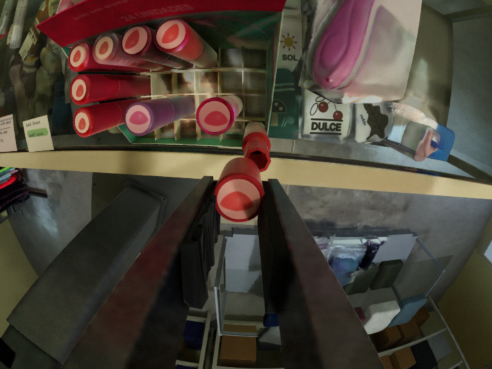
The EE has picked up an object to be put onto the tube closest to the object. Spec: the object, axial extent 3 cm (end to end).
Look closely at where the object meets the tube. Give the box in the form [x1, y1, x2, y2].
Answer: [170, 120, 300, 250]
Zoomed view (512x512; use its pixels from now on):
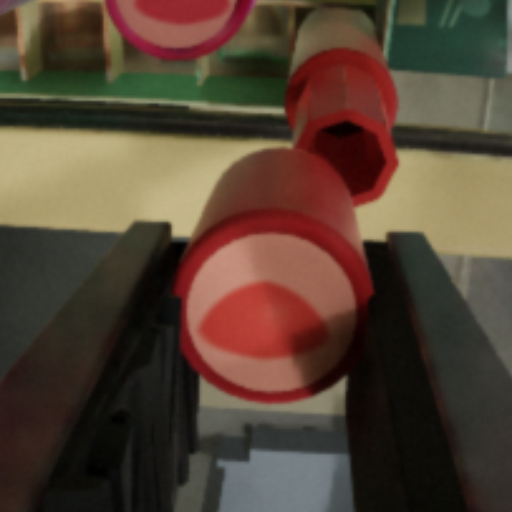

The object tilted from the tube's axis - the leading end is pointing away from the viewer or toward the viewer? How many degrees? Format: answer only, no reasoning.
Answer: Away, 7°

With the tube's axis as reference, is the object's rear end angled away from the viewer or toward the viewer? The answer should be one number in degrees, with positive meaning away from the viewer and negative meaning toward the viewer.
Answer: -7

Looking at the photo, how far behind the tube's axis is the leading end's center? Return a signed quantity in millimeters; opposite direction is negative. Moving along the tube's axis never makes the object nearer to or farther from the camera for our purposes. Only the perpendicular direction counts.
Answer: 5

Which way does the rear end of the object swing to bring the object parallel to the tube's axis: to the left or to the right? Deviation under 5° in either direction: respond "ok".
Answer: ok

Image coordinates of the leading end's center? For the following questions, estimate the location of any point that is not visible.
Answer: (280, 219)

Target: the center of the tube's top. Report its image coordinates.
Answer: (344, 161)

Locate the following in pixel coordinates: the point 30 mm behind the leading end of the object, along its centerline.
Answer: (271, 314)

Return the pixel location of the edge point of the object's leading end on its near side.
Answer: (283, 146)

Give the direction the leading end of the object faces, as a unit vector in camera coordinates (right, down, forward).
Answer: [0.00, -0.30, 0.96]

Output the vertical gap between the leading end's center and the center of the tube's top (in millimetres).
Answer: 6 mm

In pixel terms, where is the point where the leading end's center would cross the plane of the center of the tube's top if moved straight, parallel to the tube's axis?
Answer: (283, 199)

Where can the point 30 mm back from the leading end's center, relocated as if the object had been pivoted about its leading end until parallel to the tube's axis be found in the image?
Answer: (262, 353)
